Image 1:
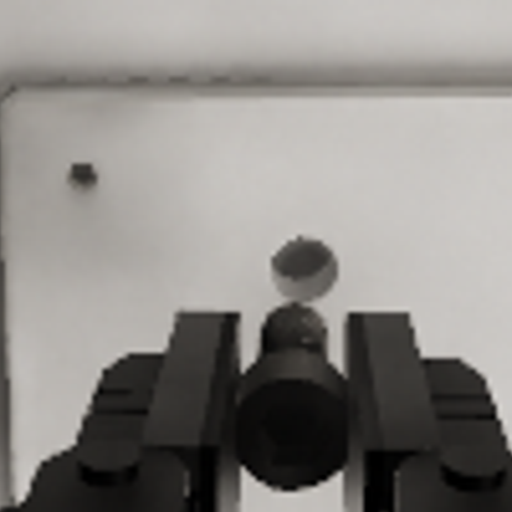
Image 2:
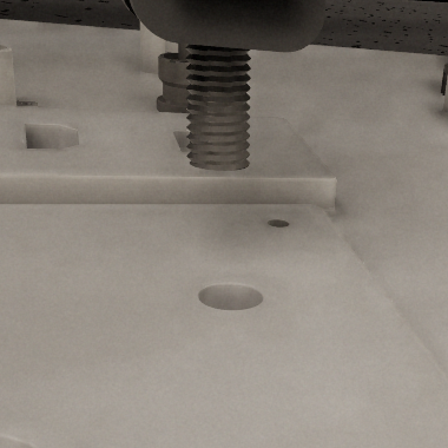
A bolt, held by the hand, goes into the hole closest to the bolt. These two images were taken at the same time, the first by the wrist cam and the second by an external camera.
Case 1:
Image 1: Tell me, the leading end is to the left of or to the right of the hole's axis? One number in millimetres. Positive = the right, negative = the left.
-3.2

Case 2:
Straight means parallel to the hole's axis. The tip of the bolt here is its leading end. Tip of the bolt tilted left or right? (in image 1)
Right

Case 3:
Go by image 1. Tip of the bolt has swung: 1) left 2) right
2

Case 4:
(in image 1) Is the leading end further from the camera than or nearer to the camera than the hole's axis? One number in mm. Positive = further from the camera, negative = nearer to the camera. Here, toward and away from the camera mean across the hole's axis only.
0.9

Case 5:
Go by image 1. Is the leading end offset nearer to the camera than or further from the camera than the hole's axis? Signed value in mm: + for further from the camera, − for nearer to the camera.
0.9

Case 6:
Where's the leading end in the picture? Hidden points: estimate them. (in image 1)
(293, 334)

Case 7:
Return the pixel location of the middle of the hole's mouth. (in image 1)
(303, 270)

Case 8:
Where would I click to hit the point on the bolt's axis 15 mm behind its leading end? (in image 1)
(293, 383)

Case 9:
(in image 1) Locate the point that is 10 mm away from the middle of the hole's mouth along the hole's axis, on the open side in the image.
(310, 295)

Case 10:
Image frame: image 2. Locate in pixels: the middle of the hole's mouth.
(231, 295)

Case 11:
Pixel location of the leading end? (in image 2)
(218, 164)

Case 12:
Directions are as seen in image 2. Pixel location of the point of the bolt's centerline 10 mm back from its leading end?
(218, 90)

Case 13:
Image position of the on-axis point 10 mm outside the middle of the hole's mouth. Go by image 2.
(232, 231)

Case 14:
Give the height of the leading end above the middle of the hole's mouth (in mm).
18.9

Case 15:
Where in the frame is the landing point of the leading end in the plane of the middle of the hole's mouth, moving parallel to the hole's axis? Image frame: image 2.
(216, 287)

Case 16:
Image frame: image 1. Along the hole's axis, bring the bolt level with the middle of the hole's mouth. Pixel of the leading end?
(282, 282)

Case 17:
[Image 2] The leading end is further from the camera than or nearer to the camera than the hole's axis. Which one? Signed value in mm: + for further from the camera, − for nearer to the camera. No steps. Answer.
2.5

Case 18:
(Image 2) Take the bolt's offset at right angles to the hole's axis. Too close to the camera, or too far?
Too far.
